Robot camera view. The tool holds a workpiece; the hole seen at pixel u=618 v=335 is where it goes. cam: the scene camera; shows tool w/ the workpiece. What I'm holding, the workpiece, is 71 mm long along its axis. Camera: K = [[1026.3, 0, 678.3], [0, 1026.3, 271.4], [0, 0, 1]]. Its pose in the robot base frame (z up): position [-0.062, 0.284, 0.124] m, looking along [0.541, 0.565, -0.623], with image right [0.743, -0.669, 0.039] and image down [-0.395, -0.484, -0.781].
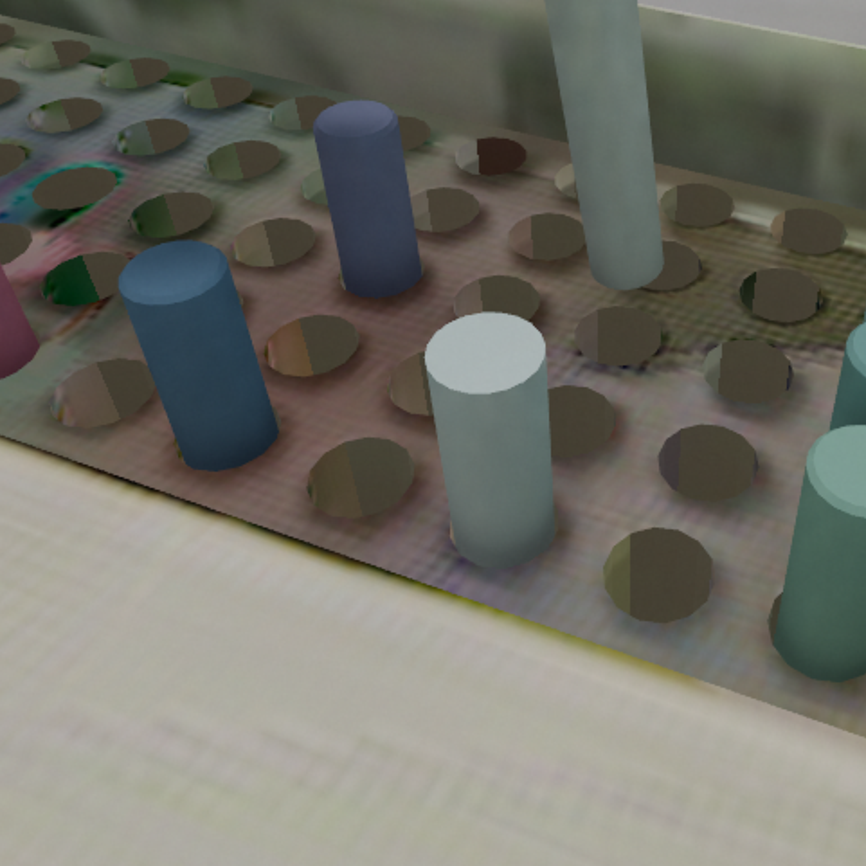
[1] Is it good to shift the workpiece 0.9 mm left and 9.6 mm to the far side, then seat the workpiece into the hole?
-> Not yet. That move goes the wrong way. Swing the workpiece's tail end 7 degrees right, pivoting on its bottom. Move the workpiece 0.9 mm left and 9.6 mm to the near side. Then push it straight in.
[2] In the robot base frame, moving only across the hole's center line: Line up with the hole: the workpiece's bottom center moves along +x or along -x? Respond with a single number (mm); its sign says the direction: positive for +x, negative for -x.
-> -6.8
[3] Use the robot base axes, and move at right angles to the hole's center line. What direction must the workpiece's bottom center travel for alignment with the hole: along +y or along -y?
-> -y
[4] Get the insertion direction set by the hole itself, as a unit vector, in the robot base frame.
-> [0.00, 0.00, -1.00]
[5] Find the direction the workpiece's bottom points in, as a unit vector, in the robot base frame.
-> [0.09, -0.07, -0.99]
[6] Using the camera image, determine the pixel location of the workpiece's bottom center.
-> x=627, y=269
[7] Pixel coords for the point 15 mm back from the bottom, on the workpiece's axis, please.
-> x=611, y=150
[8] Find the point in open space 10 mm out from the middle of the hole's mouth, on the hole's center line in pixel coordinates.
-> x=618, y=256
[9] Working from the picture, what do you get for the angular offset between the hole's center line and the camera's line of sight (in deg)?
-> 48
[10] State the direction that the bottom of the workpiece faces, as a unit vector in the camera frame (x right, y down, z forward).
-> [0.07, 0.78, 0.63]
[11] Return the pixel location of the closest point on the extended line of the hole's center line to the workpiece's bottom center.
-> x=618, y=328
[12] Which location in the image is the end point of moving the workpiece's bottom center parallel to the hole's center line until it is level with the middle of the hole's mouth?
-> x=627, y=275
